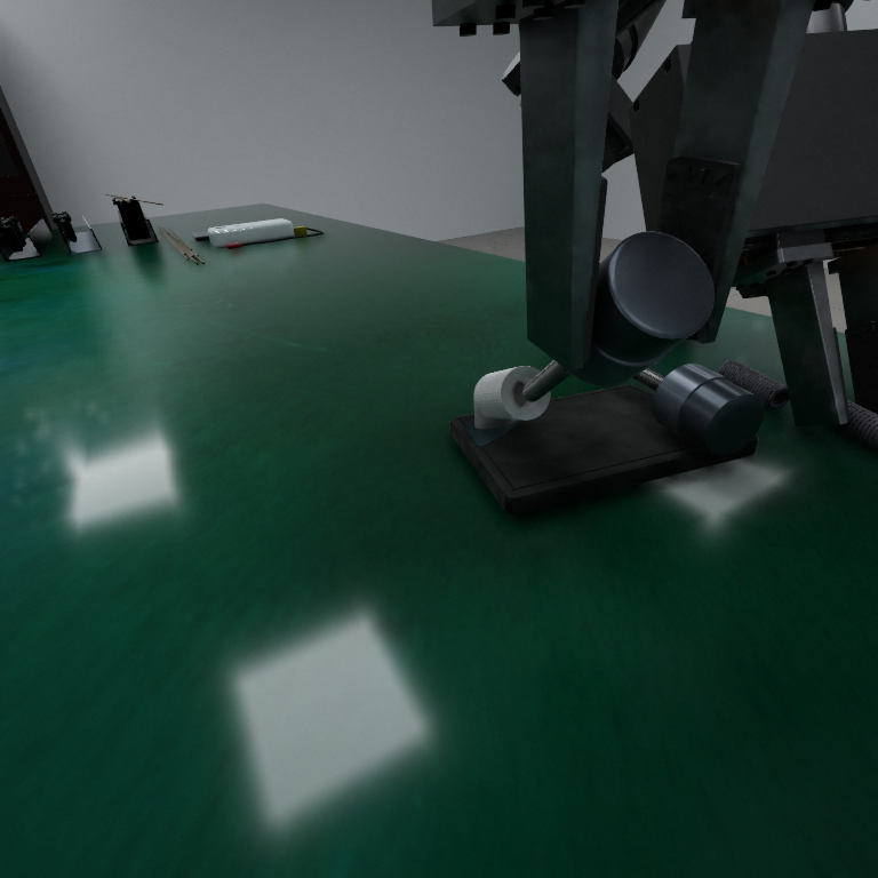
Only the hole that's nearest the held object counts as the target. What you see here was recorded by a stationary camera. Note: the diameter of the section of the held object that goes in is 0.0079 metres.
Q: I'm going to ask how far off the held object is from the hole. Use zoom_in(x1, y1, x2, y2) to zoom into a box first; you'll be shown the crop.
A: zoom_in(490, 320, 610, 440)
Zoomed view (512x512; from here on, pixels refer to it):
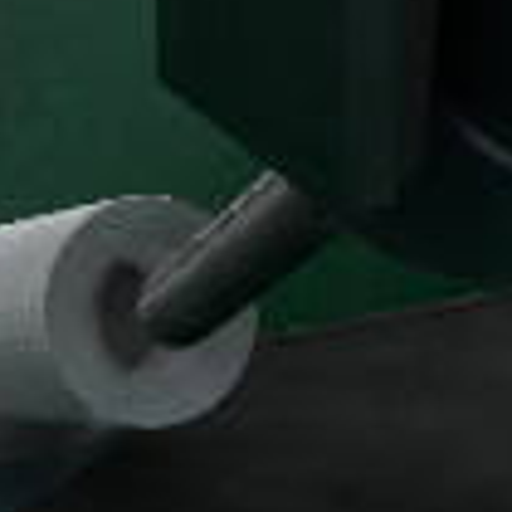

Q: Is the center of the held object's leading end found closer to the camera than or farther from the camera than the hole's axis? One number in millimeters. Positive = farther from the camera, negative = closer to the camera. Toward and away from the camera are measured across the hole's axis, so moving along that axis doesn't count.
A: 0.0

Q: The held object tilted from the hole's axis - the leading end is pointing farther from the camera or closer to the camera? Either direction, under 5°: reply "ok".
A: ok

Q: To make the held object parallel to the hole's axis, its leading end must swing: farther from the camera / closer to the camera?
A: Closer

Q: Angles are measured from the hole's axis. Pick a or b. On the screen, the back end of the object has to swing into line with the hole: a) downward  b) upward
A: a

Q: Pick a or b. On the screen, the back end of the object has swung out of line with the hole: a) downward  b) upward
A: b

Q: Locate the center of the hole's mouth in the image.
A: [151, 312]

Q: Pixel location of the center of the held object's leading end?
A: [176, 309]

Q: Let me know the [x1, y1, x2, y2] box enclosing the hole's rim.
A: [90, 246, 212, 378]

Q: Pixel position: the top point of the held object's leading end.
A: [169, 270]

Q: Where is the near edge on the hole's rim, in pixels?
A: [89, 318]

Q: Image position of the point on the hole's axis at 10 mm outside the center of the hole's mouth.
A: [193, 308]

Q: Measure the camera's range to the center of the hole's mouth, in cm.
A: 22.4 cm

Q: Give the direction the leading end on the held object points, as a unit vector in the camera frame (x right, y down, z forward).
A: [-0.18, 0.21, 0.96]

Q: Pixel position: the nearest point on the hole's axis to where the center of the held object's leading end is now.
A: [176, 309]

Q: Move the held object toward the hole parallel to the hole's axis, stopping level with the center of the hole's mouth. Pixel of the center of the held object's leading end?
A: [151, 312]

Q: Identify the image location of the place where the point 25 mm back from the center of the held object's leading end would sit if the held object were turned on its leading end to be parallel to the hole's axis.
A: [294, 298]
